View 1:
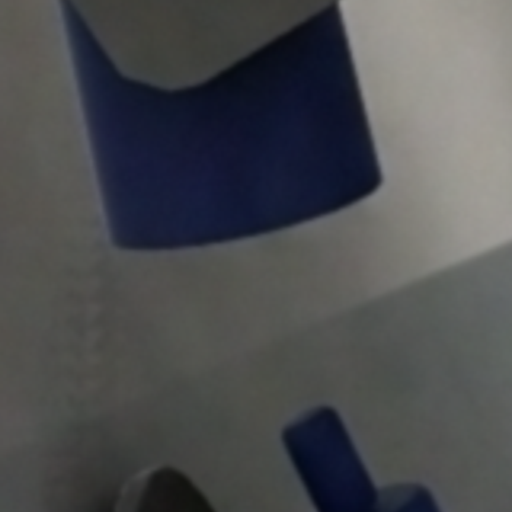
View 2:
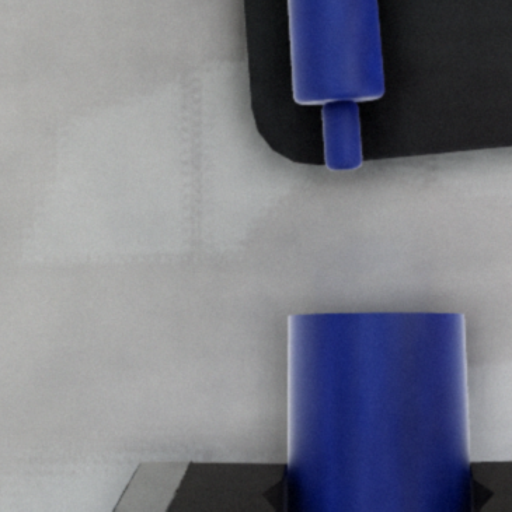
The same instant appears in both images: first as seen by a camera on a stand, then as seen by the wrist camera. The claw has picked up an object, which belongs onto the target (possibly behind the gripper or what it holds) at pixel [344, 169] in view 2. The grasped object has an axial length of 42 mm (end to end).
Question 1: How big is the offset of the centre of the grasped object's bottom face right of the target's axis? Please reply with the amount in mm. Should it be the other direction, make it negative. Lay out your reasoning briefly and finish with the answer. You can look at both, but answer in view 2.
Leading end at (376, 315), target at (344, 169)
Gap along the axis ≈ 15.4 mm
Pushed straight on, it lands at (362, 169)
Its miss has a component of 18.4 px right
Scale that way ≈ 8.7 px/mm
Offset = 18.4 / 8.7 = 2.1 mm
Answer: 2.1

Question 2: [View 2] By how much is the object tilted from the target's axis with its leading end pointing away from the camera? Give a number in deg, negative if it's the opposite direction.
14

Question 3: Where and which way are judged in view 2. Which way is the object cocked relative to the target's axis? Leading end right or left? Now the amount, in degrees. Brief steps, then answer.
Leading end at (376, 315)
10 mm back along its center line: (378, 421)
If it were straight, that would be at (385, 416)
The difference has a component of 7.9 px left
At about 9.6 px/mm, that's 7.9 / 9.6 = 0.8 mm
Its back end leans asin(0.8 / 10) = 5° that way, so its leading end points right
Answer: Right, 5 deg

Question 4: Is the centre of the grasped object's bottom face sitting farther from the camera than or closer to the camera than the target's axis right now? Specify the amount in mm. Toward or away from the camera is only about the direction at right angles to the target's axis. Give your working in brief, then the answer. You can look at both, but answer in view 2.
View 2: leading end at (376, 315), target at (344, 169)
View 1: leading end at (245, 208), target at (303, 415)
Let g be the gap along the axis, d the offset away from view 2's camera, and s the offset to the right in view 2
s ≈ 2.1 mm
In view 2 it looks 15.6 mm out along the axis: 1.0 g - 0.04 d = 15.6
In view 1 it looks 3.0 mm across the axis (right is positive): -0.96 d - 0.28 s = 3.0
Solving: g = 15.5 mm, d = -3.7 mm
Answer: Closer, 3.7 mm
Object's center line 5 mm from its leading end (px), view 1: (228, 137)
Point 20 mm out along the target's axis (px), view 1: (169, 162)
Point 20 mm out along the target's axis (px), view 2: (360, 352)
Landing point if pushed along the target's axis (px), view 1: (348, 405)

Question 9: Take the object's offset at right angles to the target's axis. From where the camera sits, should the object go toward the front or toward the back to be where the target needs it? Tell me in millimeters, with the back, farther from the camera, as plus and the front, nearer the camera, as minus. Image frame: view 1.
+3.1 mm
